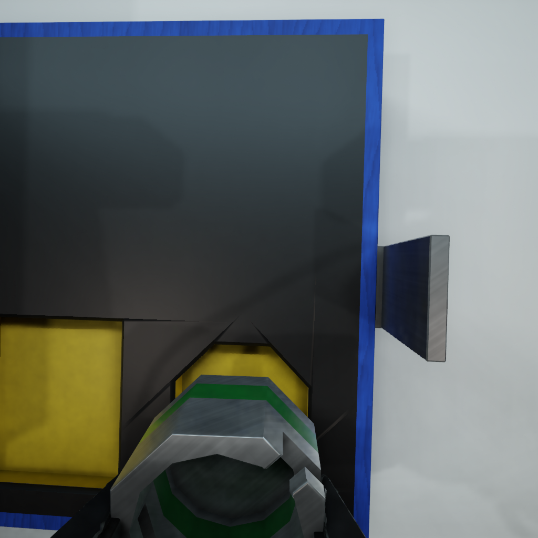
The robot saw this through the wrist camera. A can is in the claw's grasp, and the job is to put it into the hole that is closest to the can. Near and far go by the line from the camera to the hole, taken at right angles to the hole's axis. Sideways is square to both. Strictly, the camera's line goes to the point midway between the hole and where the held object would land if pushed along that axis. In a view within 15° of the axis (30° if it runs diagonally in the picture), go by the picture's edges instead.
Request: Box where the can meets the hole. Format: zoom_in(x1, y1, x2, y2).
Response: zoom_in(90, 208, 420, 538)
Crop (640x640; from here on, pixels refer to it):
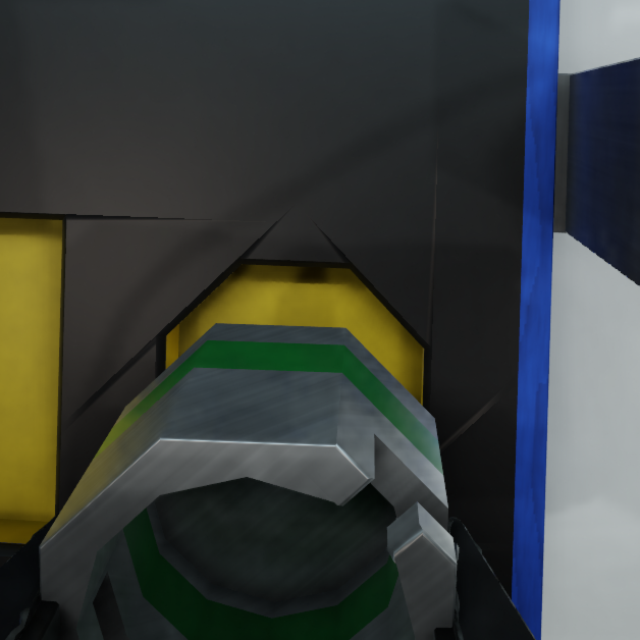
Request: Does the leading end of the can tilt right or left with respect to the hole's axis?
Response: Left
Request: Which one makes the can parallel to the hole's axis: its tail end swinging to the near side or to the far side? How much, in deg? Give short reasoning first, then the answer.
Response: Leading end at (278, 471)
30 mm back along its center line: (245, 636)
If it were straight, that would be at (233, 599)
The difference has a component of 30.9 px to the far side
At about 9.84 px/mm, that's 30.9 / 9.84 = 3.1 mm
Its tail end leans asin(3.1 / 30) = 6° that way, so its leading end points to the near side
So: 6° to the near side
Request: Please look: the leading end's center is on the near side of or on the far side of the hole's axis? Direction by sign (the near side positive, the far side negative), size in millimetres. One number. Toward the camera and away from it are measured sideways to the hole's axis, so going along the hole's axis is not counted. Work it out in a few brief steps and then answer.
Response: Leading end at (278, 471), hole at (289, 399)
Gap along the axis ≈ 24.8 mm
Pushed straight in, it lands at (301, 407)
Its miss has a component of 2.8 px to the far side
Scale that way ≈ 5.99 px/mm
Offset = 2.8 / 5.99 = 0.5 mm
So: -0.5
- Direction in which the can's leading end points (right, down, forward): [0.03, -0.13, 0.99]
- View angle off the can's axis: 31°
